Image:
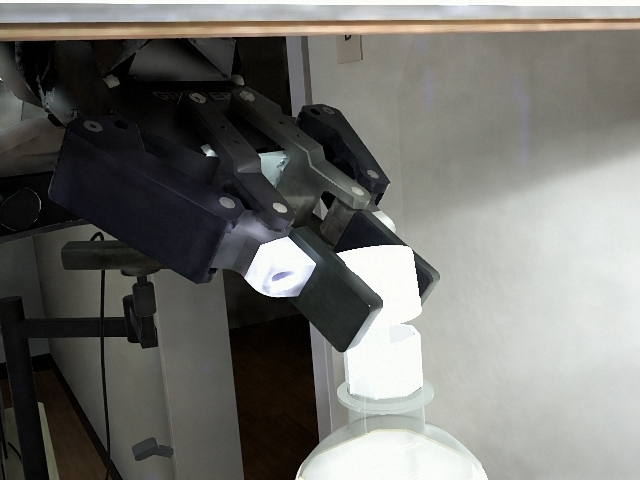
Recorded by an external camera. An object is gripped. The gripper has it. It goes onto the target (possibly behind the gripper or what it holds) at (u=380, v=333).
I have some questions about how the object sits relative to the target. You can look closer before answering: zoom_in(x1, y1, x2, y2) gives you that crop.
zoom_in(300, 230, 460, 390)
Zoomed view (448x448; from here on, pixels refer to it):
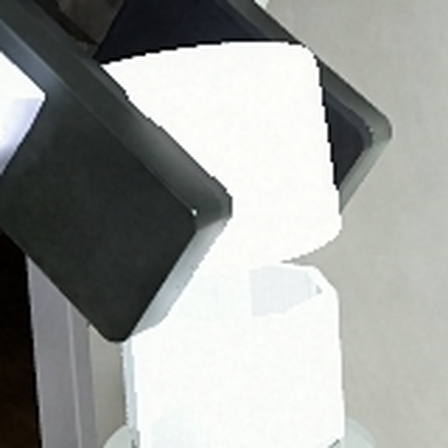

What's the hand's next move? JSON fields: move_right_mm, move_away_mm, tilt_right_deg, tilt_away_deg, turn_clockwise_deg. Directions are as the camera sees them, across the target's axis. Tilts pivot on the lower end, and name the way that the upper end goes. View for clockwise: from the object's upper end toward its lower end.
{"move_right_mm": 1.5, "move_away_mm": -1.1, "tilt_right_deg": 4, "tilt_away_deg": -3, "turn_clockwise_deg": 0}

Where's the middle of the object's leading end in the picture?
(209, 241)

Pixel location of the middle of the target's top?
(225, 290)

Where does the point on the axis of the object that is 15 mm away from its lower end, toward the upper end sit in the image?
(192, 119)

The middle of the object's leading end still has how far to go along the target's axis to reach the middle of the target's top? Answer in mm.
6 mm

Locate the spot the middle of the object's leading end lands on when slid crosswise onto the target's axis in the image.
(222, 243)
